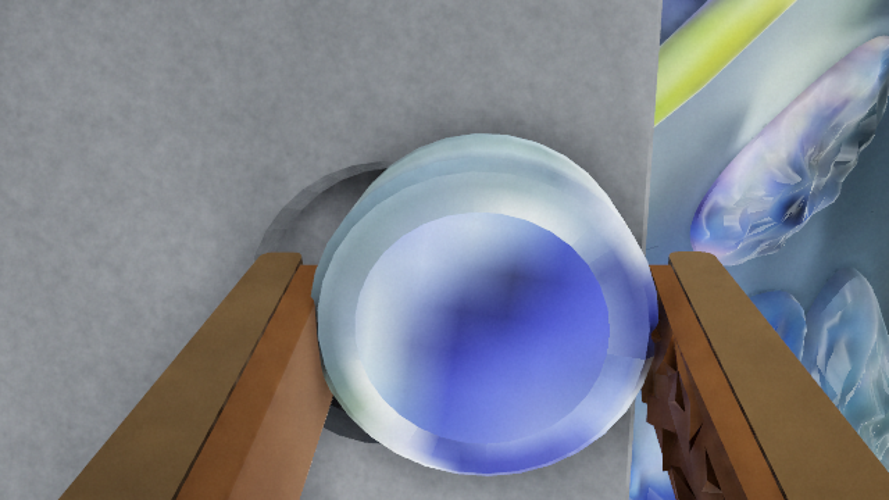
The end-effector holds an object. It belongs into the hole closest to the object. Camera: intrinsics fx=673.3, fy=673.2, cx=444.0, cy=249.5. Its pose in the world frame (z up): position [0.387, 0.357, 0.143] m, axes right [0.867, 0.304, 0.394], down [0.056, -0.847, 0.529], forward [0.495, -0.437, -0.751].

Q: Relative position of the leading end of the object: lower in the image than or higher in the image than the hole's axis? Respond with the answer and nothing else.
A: Higher
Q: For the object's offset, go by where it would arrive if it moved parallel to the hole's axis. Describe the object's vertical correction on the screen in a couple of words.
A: Move it down
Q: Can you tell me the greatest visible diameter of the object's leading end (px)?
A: 292 px
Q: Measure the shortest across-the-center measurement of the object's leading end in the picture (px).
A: 271 px
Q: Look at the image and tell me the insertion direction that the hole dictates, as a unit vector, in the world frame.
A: [0.55, -0.39, -0.74]
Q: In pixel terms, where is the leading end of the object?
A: [483, 279]
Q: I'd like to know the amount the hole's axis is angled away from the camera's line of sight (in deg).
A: 11°
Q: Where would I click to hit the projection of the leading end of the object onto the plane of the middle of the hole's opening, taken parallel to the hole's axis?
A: [483, 276]
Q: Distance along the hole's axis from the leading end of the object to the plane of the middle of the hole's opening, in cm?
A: Can't tell exactly from nearly end-on: roughly 0.00 to 0.80 cm. A look from the side would help.
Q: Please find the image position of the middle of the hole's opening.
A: [385, 303]
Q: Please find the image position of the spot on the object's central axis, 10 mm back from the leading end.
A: [481, 318]
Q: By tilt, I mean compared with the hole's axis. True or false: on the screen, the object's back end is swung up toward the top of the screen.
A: False
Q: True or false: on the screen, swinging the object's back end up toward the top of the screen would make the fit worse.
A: False
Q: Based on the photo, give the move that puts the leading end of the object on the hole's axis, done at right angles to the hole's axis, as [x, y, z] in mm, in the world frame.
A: [-9.1, -6.6, -3.4]
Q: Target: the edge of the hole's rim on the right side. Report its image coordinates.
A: [529, 305]
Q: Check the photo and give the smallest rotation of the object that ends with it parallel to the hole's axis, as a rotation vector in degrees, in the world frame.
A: [-14, -5, -8]
